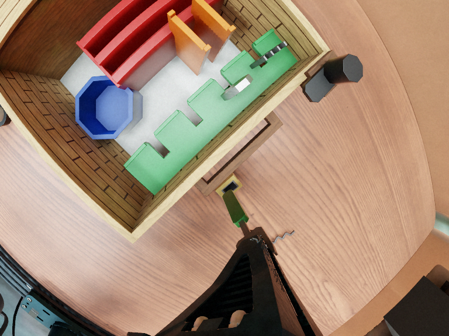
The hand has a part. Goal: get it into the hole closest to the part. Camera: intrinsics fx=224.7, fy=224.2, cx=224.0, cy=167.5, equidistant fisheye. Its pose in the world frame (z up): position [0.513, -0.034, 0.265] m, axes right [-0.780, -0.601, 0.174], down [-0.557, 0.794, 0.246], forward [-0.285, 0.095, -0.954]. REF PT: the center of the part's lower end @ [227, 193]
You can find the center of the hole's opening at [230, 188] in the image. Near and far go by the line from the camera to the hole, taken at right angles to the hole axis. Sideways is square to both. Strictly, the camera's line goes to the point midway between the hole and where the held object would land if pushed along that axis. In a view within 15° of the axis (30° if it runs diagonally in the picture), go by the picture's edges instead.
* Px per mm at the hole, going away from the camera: 0.9
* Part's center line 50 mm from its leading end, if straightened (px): [239, 215]
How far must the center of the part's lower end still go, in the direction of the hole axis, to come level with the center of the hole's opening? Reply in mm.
Unclear from this far: about 0 to 21 mm. A closer look would settle it.
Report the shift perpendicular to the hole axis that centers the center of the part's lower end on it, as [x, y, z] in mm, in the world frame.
[-4.0, -3.4, 0.0]
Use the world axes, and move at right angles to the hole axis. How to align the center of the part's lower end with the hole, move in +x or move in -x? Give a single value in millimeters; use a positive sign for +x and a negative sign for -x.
-4.0
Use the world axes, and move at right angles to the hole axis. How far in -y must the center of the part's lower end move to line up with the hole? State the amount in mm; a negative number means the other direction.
+3.4
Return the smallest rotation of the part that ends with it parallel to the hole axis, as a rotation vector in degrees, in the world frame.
[0, -1, 0]
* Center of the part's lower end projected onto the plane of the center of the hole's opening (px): [225, 189]
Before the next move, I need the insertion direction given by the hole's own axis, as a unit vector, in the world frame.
[0.00, 0.00, -1.00]
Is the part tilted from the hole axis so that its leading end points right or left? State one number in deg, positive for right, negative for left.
+1
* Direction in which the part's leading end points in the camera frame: [-0.16, -0.24, 0.96]
